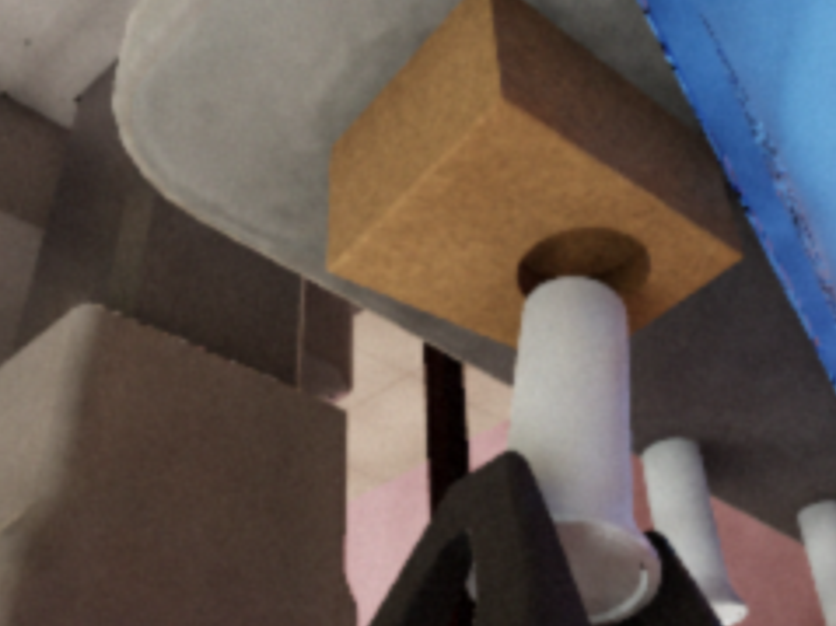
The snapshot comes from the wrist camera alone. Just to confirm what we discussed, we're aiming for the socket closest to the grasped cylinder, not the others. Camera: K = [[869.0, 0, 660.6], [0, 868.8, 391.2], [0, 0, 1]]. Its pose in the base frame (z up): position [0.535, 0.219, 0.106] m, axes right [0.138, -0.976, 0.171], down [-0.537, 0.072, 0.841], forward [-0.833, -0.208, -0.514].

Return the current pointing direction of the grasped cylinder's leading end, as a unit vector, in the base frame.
[-0.23, -0.16, -0.96]

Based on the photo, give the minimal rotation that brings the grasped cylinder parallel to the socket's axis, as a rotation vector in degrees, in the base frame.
[9, -13, 0]

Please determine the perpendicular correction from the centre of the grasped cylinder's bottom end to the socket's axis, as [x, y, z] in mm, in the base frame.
[8.4, -2.1, 0.0]

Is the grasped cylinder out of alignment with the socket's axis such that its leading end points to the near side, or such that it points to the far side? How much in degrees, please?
Far side, 15°

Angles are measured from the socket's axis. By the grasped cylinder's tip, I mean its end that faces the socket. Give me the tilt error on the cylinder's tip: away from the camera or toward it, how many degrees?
Away from the camera, 15°

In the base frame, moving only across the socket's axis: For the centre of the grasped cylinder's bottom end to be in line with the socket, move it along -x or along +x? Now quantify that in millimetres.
+x, 8.4 mm

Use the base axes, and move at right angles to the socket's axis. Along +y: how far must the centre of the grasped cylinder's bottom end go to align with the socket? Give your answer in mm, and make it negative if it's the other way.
-2.1

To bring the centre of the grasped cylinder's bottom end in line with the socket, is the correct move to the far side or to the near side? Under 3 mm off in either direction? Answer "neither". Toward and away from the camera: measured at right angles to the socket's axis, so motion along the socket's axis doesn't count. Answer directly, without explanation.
Near side
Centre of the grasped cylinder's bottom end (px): (575,317)
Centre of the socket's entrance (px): (584,273)
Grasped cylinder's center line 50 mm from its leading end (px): (566,502)
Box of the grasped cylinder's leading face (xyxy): [522, 275, 627, 355]
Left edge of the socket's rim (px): (516,283)
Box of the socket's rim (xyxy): [516, 227, 651, 315]
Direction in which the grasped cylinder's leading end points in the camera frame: [-0.04, -0.70, 0.72]
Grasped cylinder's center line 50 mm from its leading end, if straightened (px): (608,534)
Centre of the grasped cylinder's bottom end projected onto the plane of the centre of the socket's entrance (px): (572,299)
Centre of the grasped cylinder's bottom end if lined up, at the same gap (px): (587,291)
